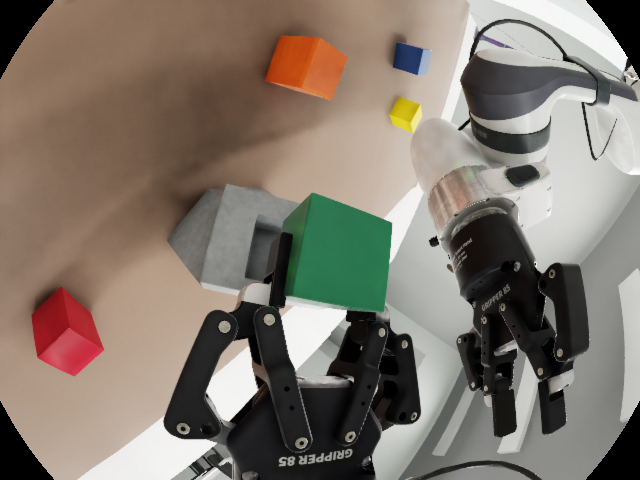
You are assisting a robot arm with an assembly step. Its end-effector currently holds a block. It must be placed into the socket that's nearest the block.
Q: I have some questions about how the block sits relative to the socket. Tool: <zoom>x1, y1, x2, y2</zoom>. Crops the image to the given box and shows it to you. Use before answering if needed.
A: <zoom>180, 150, 400, 370</zoom>
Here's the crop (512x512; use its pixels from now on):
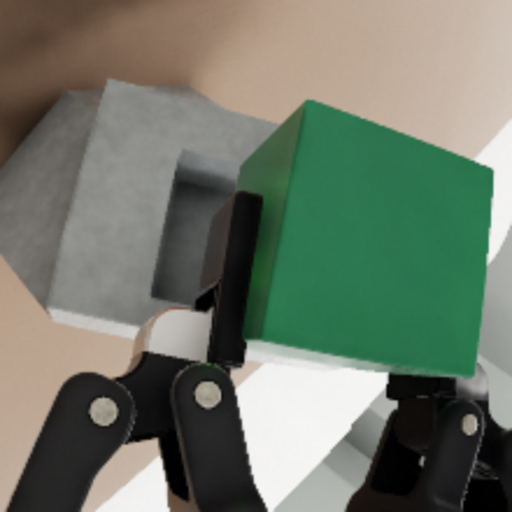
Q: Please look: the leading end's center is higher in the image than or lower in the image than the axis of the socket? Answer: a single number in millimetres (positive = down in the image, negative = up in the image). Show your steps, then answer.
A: Leading end at [305, 270], socket at [241, 237]
Gap along the axis ≈ 29.1 mm
Pushed straight in, it lands at [273, 290]
Its miss has a component of 49.8 px down in the image
Scale that way ≈ 3.03 px/mm
Offset = 49.8 / 3.03 = 16.4 mm
Answer: 16.4
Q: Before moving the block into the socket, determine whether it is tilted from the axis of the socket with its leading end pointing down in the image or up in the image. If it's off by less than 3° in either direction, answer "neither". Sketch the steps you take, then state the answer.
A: Leading end at [305, 270]
30 mm back along its center line: [355, 255]
If it were straight, that would be at [351, 241]
The difference has a component of 13.3 px down in the image
At about 4.25 px/mm, that's 13.3 / 4.25 = 3.1 mm
Its rear end leans asin(3.1 / 30) = 6° that way, so its leading end points up in the image
Answer: Up
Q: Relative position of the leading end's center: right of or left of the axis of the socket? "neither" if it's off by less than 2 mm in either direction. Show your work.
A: Leading end at [305, 270], socket at [241, 237]
Gap along the axis ≈ 29.1 mm
Pushed straight in, it lands at [273, 290]
Its miss has a component of 34.1 px right
Scale that way ≈ 3.02 px/mm
Offset = 34.1 / 3.02 = 11.3 mm
Answer: Right
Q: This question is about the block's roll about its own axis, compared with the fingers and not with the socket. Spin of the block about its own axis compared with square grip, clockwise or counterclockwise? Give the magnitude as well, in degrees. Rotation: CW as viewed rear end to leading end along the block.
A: Clockwise, 1°
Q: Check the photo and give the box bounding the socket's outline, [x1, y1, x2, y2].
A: [149, 148, 321, 327]
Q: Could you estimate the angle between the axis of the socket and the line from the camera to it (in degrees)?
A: 22°
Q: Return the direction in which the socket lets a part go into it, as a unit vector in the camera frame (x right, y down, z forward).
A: [-0.38, 0.31, 0.87]
